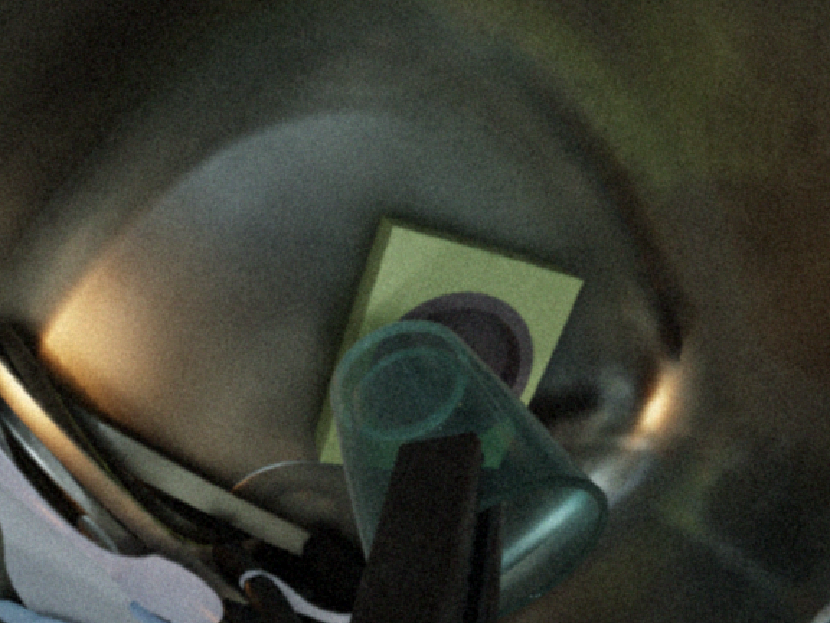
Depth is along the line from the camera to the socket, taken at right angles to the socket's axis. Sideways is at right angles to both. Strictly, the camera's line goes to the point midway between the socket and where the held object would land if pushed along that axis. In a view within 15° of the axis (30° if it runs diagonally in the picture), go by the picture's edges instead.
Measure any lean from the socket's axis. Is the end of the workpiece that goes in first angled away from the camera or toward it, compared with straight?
toward
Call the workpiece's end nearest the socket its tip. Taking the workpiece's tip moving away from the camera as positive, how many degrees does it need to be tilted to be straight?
8°
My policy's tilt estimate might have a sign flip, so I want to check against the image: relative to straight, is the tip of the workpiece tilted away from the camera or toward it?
The tip is tilted toward the camera.
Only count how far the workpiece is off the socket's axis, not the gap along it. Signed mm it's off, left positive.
20.0 mm
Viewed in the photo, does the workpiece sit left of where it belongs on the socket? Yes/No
Yes
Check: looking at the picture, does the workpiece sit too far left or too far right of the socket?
Too far left
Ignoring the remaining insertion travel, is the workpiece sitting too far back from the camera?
No.
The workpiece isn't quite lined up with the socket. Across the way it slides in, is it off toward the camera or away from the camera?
toward
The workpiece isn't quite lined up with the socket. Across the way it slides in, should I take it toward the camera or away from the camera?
away
